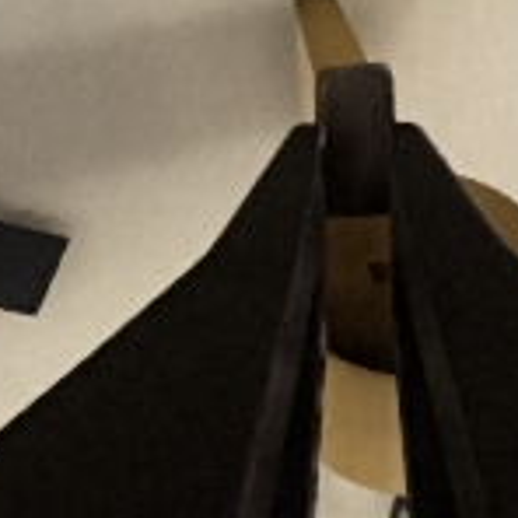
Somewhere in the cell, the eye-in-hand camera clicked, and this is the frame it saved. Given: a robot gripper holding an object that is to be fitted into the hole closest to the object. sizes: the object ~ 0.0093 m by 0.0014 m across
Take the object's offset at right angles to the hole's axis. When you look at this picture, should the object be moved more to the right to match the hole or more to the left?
right

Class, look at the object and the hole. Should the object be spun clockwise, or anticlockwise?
anticlockwise

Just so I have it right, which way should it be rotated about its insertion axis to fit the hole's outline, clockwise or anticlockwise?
Anticlockwise

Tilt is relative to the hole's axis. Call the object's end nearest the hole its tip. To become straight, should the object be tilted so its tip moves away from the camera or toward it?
It should be tilted so its tip moves away from the camera.

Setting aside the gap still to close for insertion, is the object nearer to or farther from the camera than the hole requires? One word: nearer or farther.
farther
